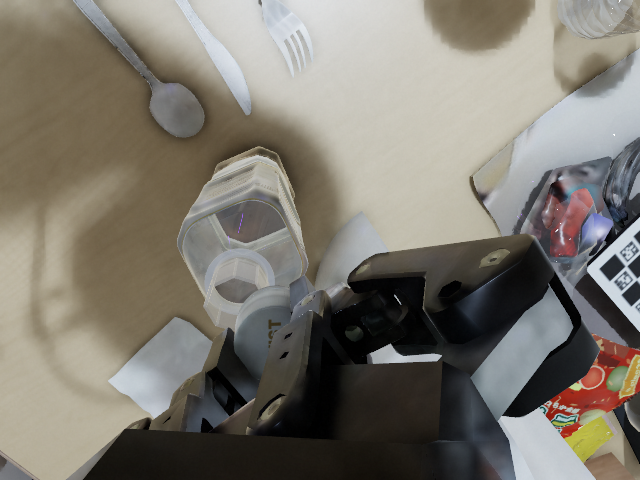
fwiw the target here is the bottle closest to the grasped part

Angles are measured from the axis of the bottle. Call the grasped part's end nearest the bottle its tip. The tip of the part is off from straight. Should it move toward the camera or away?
toward

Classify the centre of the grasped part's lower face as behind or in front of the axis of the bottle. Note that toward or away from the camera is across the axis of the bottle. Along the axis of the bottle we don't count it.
Behind

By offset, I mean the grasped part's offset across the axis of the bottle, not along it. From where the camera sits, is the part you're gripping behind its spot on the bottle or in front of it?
Behind
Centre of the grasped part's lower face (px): (274, 323)
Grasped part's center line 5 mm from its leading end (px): (274, 328)
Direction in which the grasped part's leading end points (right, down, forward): [-0.10, -0.16, 0.98]
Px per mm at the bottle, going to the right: 2.5
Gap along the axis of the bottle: 5.9 mm
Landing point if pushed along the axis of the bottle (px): (274, 316)
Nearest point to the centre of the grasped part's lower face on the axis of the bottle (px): (235, 311)
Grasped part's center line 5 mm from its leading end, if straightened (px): (274, 330)
